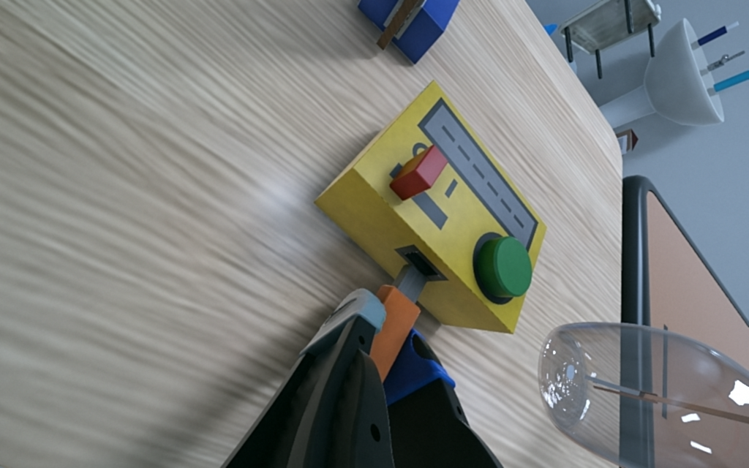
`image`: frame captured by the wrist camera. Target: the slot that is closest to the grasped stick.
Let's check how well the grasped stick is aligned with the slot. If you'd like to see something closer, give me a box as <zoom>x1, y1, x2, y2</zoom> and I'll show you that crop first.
<zoom>330, 230, 480, 380</zoom>
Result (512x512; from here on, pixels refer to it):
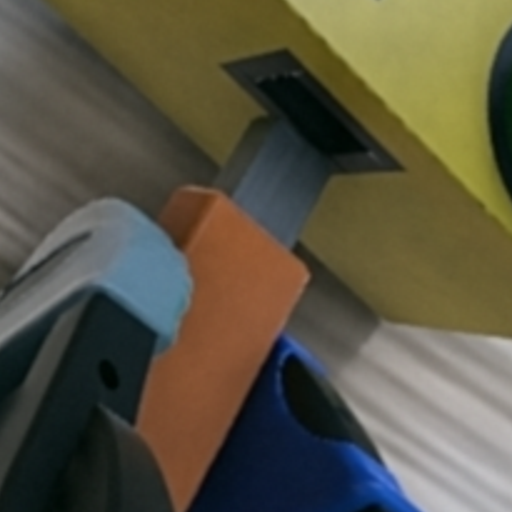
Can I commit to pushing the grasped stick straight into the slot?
No. Swing the grasped stick's tail end 5.9° toward the viewer, pivoting on its leading end. Turn it 4.4° anticlockwise, as seen from its tail end. Move the grasped stick 6 mm toward the viewer. Then guide it straight in.
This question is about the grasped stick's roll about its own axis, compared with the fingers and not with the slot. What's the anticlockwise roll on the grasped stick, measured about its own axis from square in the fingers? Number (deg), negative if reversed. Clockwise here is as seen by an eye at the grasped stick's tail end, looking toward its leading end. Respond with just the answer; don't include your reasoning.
-0.3
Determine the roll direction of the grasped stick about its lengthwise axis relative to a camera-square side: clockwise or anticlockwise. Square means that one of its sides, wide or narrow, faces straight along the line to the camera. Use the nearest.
Clockwise
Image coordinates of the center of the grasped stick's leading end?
x=296, y=139
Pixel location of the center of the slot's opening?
x=310, y=116
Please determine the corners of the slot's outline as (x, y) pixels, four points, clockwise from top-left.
x=256, y=83, x=292, y=76, x=365, y=149, x=326, y=152
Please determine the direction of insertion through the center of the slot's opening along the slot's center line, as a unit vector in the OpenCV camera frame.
[0.52, -0.72, 0.47]
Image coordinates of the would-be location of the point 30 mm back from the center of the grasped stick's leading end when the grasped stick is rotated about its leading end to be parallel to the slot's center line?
x=187, y=330
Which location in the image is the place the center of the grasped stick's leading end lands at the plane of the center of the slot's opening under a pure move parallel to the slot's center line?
x=299, y=133
